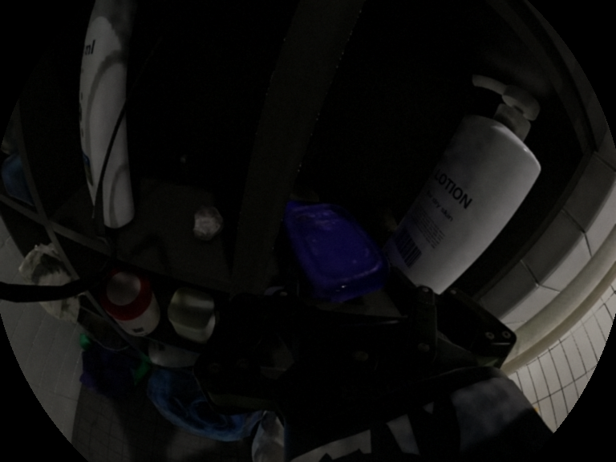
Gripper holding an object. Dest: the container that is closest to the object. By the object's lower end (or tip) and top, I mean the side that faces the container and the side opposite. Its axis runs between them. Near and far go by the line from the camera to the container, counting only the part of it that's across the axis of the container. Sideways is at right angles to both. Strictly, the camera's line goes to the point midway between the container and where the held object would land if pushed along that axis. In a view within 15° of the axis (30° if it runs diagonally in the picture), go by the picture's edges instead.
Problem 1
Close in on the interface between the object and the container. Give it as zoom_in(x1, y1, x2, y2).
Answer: zoom_in(180, 182, 460, 462)
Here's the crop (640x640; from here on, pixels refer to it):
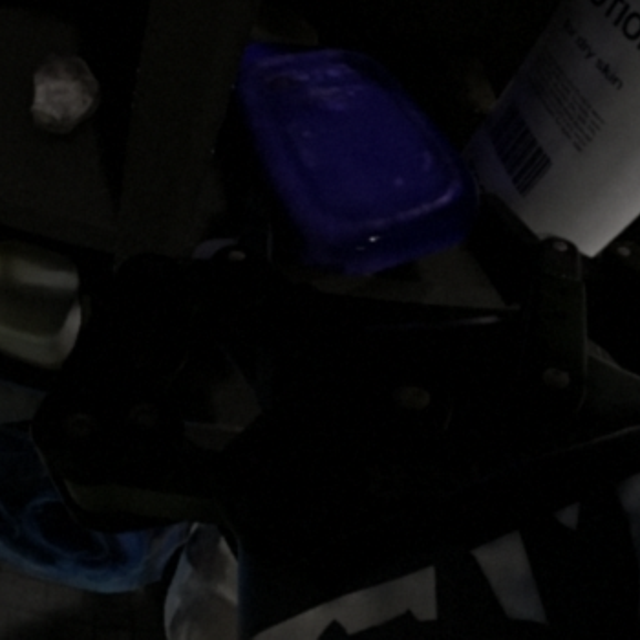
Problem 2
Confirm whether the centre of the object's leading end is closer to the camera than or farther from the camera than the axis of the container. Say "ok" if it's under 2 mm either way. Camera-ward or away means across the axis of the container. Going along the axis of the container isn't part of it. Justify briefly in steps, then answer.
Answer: Lower end at (341, 145), container at (333, 119)
Gap along the axis ≈ 14.5 mm
Pushed straight on, it lands at (327, 171)
Its miss has a component of 48.7 px closer to the camera
Scale that way ≈ 1.55 px/mm
Offset = 48.7 / 1.55 = 31.4 mm
=> closer
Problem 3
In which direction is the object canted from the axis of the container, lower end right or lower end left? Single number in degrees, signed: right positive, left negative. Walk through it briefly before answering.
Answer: Lower end at (341, 145)
10 mm back along its center line: (344, 124)
If it were straight, that would be at (352, 126)
The difference has a component of 7.8 px left
At about 2.81 px/mm, that's 7.8 / 2.81 = 2.8 mm
Its top leans asin(2.8 / 10) = 16° that way, so its lower end points right
=> +16
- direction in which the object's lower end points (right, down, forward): [-0.03, 0.79, 0.61]
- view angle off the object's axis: 49°
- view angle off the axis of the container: 53°
